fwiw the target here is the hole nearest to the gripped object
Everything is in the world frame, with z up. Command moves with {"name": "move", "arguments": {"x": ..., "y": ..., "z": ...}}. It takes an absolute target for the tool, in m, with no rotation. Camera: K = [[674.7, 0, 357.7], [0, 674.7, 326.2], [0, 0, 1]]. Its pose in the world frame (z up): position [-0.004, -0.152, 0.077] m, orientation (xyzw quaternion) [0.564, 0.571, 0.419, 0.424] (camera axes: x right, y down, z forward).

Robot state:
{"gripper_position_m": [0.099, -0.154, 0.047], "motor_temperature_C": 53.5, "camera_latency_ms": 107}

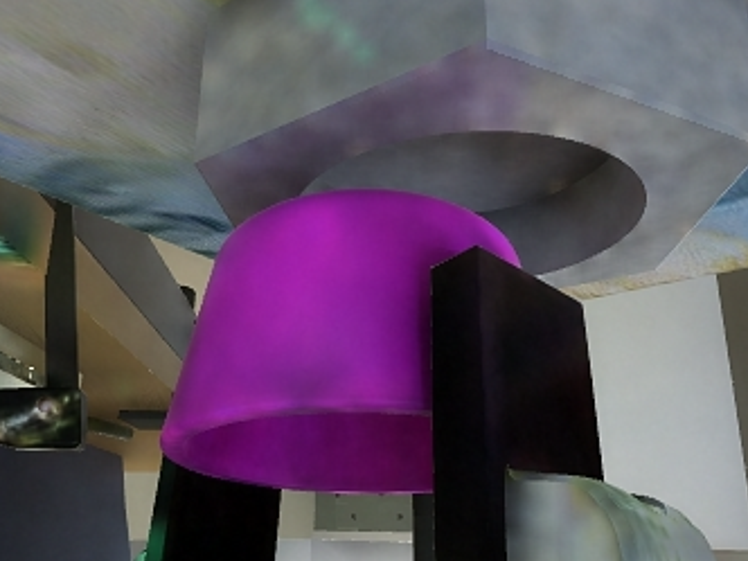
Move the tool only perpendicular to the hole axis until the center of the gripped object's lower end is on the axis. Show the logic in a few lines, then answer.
Now at [0.099, -0.154, 0.047]
Move by [0.001, 0.017, 0.000]
x: 0.099 + 0.001 = 0.100
y: -0.154 + 0.017 = -0.137
z: 0.047 + 0.000 = 0.047
=> {"name": "move", "arguments": {"x": 0.100, "y": -0.137, "z": 0.047}}
